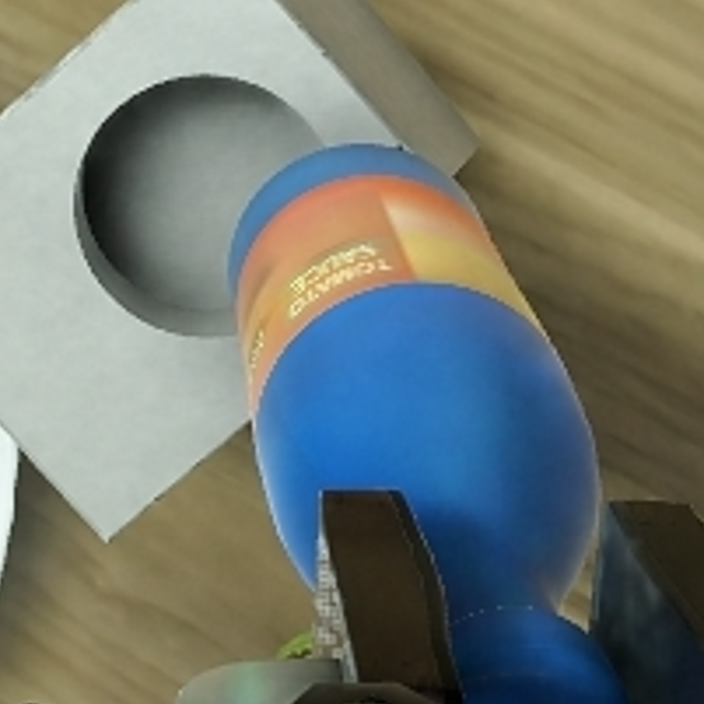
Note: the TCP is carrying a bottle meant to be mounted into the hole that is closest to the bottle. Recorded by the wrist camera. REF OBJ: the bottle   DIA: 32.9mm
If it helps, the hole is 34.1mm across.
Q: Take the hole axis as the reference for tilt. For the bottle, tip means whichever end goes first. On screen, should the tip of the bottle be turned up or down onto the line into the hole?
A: down

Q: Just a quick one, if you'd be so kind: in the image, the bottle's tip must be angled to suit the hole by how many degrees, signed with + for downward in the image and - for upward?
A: +10°

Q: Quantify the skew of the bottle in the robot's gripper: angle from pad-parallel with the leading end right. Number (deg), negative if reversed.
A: -1

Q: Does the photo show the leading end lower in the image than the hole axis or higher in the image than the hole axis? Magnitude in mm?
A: 6.5 mm lower
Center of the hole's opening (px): (206, 207)
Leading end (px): (357, 265)
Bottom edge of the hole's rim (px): (205, 338)
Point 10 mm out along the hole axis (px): (206, 219)
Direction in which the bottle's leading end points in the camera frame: [-0.01, -0.31, 0.95]
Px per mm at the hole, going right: 7.8

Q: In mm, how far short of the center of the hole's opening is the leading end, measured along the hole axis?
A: Unclear when looking along the axis: roughly 0 to 14 mm. A side view would settle it.
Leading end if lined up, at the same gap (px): (206, 213)
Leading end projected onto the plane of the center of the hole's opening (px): (354, 259)
